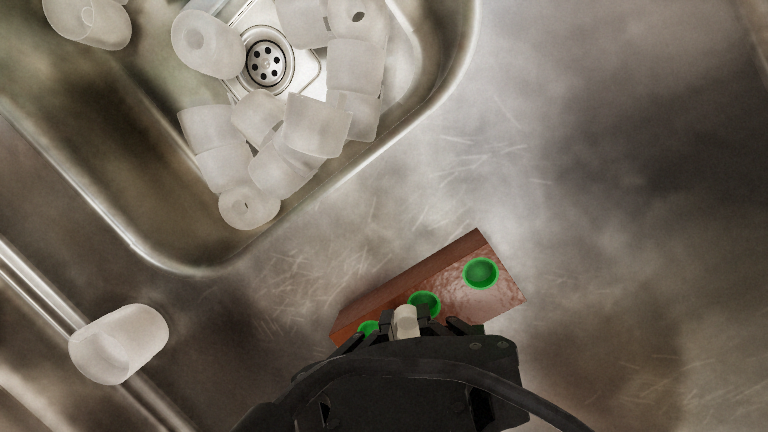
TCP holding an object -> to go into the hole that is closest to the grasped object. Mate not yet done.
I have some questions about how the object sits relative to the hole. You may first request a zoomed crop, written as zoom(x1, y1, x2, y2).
zoom(360, 270, 460, 370)
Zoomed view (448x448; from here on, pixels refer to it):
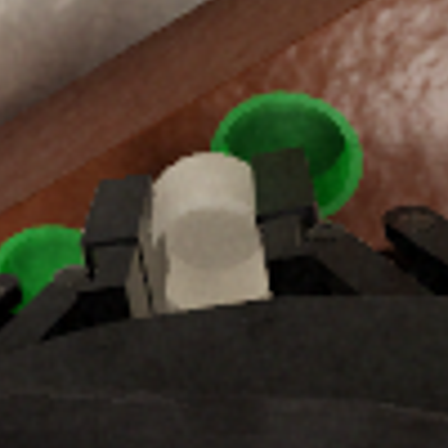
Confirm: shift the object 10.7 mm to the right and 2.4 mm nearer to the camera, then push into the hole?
Not yet. Swing the object's back end 7° further from the camera, pivoting on its leading end. Then make that move, and push it straight in.
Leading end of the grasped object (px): (212, 212)
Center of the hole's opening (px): (285, 159)
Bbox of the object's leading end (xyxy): [147, 150, 278, 274]
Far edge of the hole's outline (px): (285, 217)
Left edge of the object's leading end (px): (146, 211)
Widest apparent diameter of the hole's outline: 130 px
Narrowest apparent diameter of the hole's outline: 114 px
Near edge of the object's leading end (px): (211, 149)
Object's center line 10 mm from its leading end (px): (212, 248)
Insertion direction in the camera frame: [0.11, -0.25, 0.96]
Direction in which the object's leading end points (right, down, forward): [0.08, -0.12, 0.99]
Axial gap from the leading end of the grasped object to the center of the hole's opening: 10.4 mm
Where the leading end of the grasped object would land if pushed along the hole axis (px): (214, 171)
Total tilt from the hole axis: 8°
